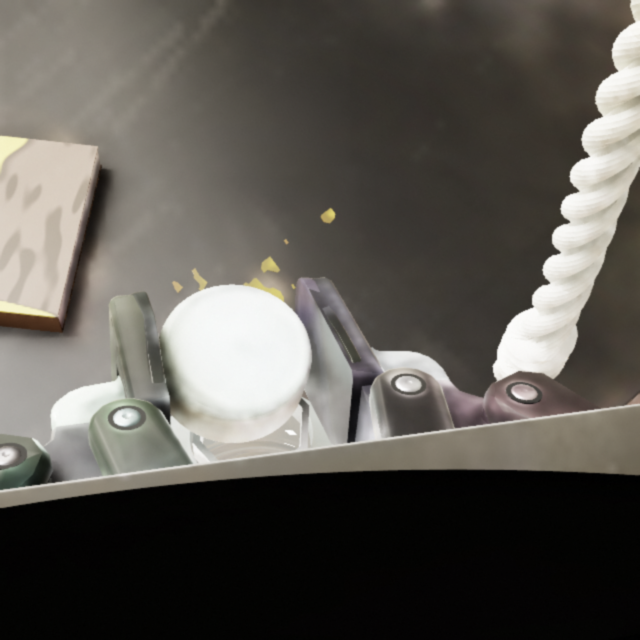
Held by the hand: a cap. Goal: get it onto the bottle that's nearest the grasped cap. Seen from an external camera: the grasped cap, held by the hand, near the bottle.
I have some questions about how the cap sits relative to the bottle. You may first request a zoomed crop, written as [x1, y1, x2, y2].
[90, 160, 390, 460]
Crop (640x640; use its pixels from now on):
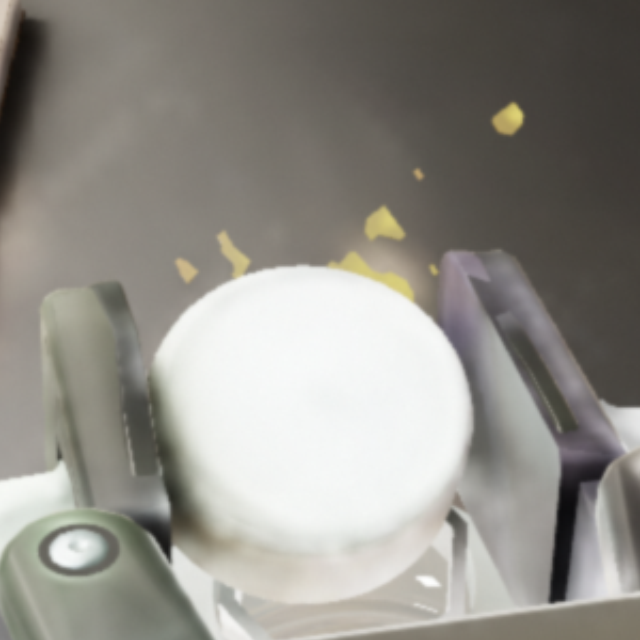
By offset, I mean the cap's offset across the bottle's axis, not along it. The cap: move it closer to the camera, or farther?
Closer
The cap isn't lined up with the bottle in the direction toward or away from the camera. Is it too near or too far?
Too far
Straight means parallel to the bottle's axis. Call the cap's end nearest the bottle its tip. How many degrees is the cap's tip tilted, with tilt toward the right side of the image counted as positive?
-5.3°
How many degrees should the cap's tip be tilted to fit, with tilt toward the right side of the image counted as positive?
5.3°
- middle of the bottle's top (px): [344, 561]
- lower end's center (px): [300, 459]
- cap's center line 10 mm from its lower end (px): [309, 409]
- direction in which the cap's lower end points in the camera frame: [-0.16, 0.50, 0.85]
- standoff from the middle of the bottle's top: 3.1 mm
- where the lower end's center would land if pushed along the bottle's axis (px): [301, 474]
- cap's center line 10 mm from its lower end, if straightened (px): [299, 409]
